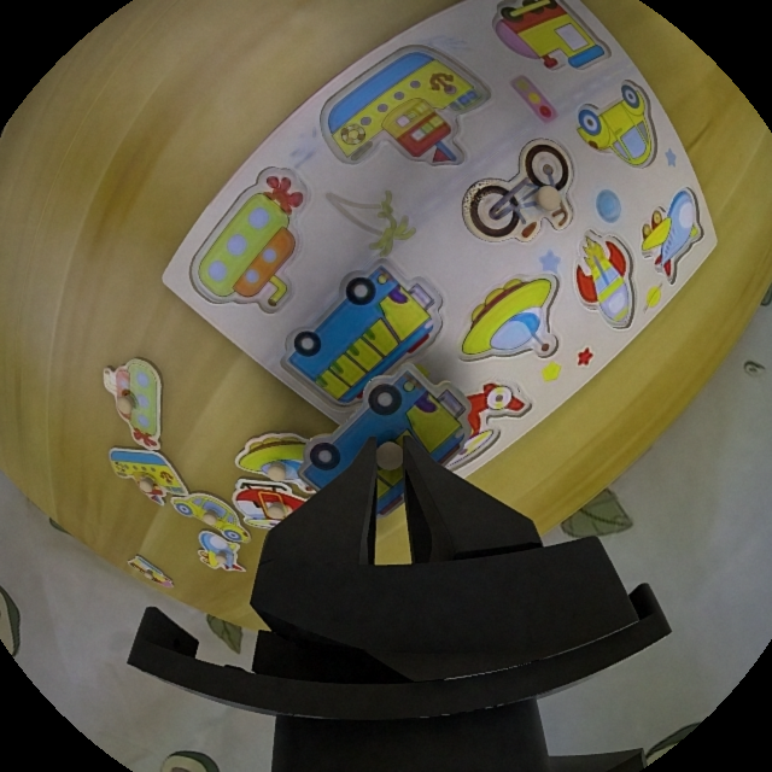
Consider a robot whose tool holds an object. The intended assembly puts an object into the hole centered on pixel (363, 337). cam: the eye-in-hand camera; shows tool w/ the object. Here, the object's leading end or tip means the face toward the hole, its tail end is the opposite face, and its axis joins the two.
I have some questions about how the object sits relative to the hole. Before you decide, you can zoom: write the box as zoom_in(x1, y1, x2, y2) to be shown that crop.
zoom_in(190, 150, 570, 530)
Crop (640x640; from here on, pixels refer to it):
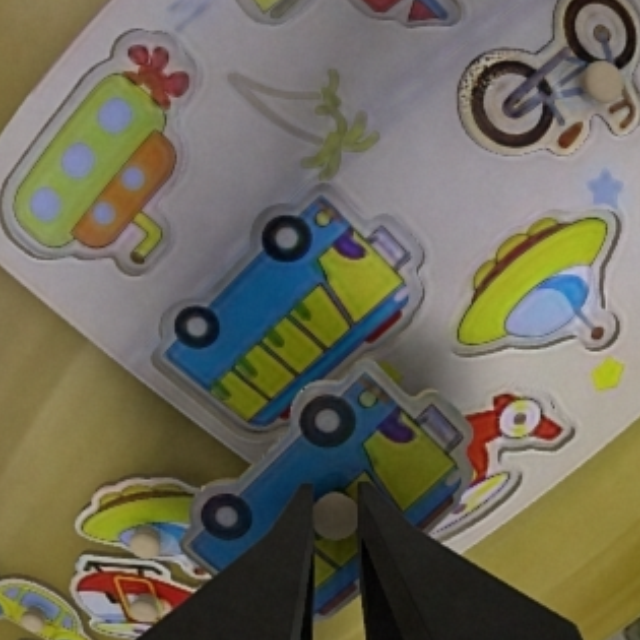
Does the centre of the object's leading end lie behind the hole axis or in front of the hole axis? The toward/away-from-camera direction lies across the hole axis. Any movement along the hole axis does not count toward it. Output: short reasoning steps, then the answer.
Leading end at (331, 497), hole at (291, 316)
Gap along the axis ≈ 32.3 mm
Pushed straight in, it lands at (325, 432)
Its miss has a component of 118.2 px away from the viewer
Scale that way ≈ 3.04 px/mm
Offset = 118.2 / 3.04 = 38.9 mm
Answer: Behind
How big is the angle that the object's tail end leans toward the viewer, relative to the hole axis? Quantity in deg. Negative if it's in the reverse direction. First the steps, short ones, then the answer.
Leading end at (331, 497)
10 mm back along its center line: (333, 513)
If it were straight, that would be at (334, 522)
The difference has a component of 8.3 px toward the viewer
At about 3.02 px/mm, that's 8.3 / 3.02 = 2.7 mm
Its tail end leans asin(2.7 / 10) = 16° that way, so its leading end points away from the viewer
Answer: 16
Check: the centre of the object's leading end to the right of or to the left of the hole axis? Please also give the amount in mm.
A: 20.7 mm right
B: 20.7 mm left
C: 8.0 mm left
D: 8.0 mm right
D
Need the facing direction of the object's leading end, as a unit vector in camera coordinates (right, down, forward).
[-0.04, -0.21, 0.98]
